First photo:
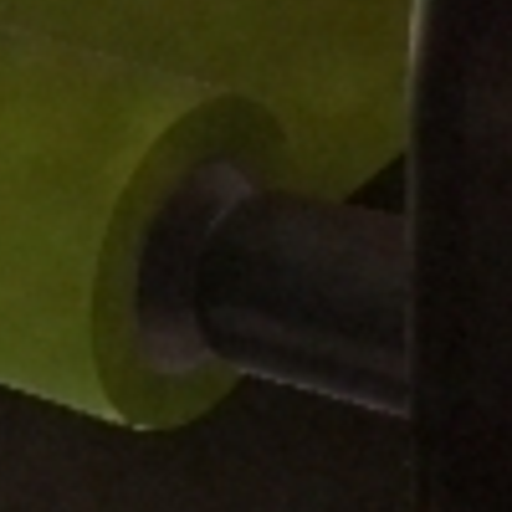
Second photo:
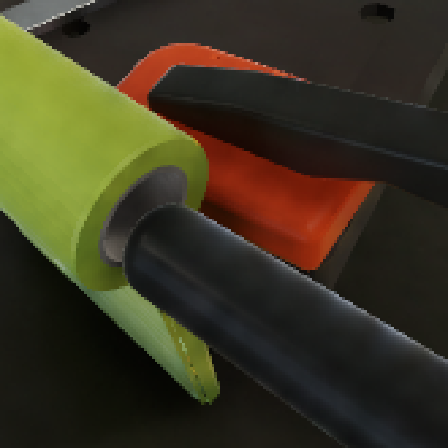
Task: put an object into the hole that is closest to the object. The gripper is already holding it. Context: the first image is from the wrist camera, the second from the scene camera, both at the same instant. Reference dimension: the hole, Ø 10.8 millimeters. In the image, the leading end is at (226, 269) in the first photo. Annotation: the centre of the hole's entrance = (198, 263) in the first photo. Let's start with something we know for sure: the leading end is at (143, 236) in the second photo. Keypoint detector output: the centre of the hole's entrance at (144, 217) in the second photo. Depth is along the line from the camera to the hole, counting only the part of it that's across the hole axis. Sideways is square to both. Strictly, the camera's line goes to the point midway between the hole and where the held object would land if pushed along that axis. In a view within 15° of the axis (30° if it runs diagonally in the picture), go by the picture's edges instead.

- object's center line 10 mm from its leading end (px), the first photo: (374, 308)
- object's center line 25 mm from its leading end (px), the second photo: (392, 402)
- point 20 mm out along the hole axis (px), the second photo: (322, 357)
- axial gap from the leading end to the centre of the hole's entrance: 0.5 mm
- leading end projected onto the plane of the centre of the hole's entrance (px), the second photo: (140, 233)
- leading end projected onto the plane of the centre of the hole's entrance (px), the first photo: (219, 267)

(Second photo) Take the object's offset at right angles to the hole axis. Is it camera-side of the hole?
No.

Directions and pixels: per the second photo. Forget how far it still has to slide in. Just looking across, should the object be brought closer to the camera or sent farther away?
closer

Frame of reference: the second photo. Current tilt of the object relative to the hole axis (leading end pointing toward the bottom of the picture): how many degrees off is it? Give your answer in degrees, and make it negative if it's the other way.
5

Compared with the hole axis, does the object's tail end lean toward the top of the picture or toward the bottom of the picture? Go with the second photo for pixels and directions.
up
